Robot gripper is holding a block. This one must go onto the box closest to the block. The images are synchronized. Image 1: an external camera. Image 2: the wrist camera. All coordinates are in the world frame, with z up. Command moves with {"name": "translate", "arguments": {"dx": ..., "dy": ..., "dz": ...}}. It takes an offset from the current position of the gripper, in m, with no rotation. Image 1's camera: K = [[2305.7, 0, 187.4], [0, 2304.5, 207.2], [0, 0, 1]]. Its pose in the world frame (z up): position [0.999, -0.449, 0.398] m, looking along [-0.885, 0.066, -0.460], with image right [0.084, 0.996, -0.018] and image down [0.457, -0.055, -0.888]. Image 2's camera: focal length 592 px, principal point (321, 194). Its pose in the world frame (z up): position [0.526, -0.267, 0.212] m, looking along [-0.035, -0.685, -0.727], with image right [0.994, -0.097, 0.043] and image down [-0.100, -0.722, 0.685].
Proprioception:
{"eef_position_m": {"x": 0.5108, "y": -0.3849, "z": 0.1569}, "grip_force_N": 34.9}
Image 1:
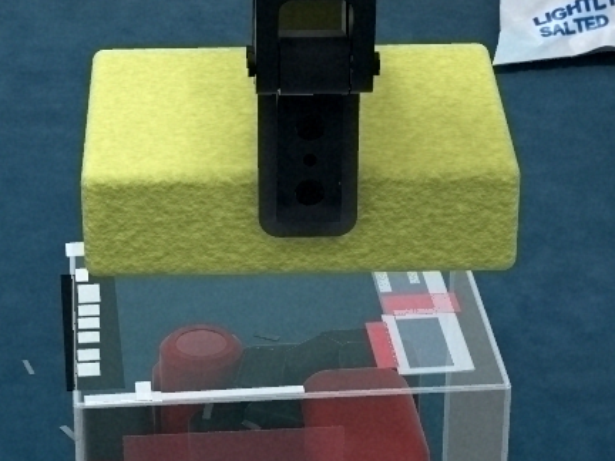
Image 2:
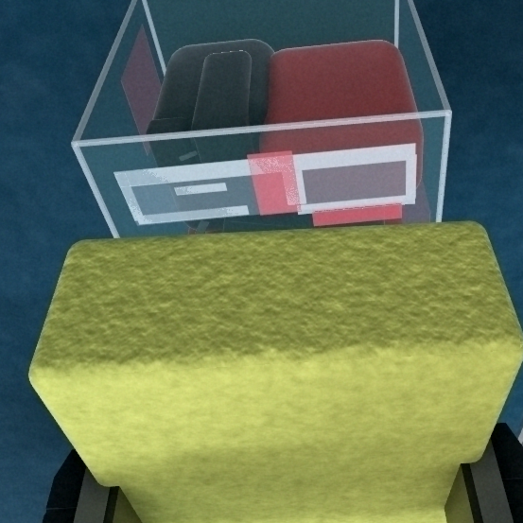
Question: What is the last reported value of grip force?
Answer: 34.9 N

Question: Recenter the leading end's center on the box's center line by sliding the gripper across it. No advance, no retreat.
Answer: {"name": "translate", "arguments": {"dx": -0.0015, "dy": -0.0051, "dz": 0.0000}}
